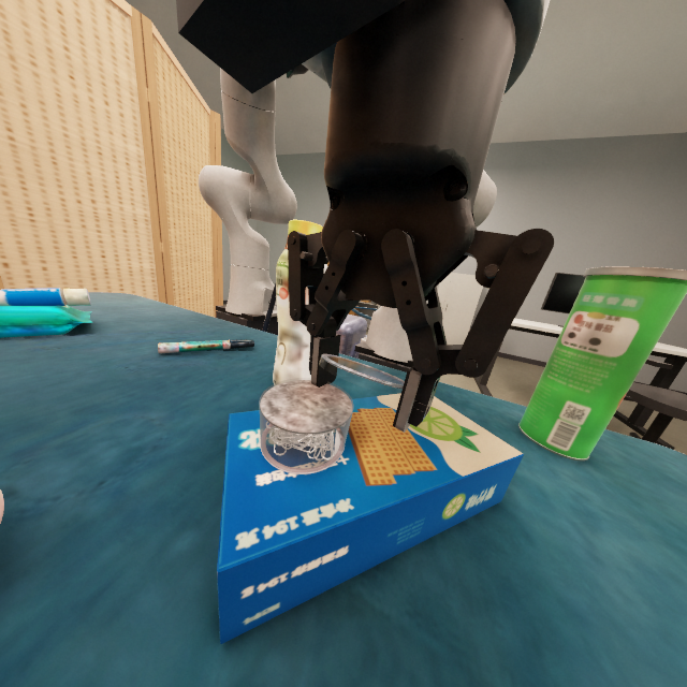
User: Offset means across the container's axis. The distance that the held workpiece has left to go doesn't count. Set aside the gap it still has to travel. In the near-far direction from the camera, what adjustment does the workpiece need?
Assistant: Move it nearer the camera.

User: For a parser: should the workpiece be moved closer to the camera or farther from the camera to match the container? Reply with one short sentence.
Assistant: It should be moved closer to the camera.

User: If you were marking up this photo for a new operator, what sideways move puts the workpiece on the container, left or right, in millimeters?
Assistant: Left, 32.4 mm

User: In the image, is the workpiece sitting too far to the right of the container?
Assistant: Yes

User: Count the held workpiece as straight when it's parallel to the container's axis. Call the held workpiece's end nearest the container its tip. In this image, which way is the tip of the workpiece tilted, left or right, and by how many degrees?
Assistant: Left, 10 degrees

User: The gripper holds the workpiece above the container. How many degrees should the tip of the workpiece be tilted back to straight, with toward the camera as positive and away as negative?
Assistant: -15°

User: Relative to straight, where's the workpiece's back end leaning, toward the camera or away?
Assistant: It's leaning away from the camera.
